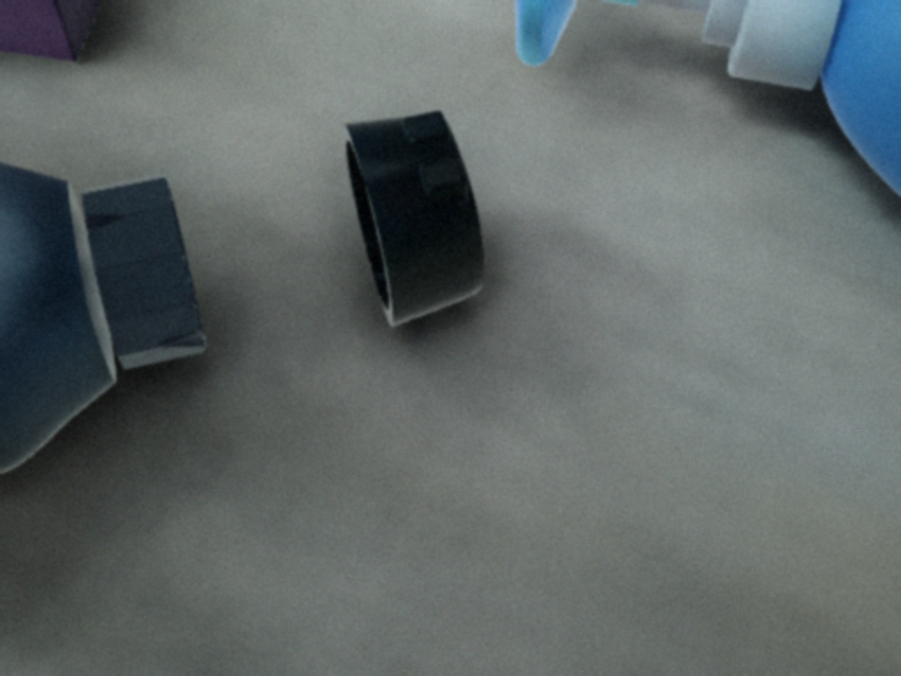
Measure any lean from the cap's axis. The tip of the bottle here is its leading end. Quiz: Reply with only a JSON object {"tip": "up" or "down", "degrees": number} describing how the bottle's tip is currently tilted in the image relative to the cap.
{"tip": "down", "degrees": 1.8}

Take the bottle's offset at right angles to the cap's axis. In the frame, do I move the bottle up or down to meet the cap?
down

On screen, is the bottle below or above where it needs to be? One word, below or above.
above

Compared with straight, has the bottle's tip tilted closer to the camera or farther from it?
Farther from the camera.
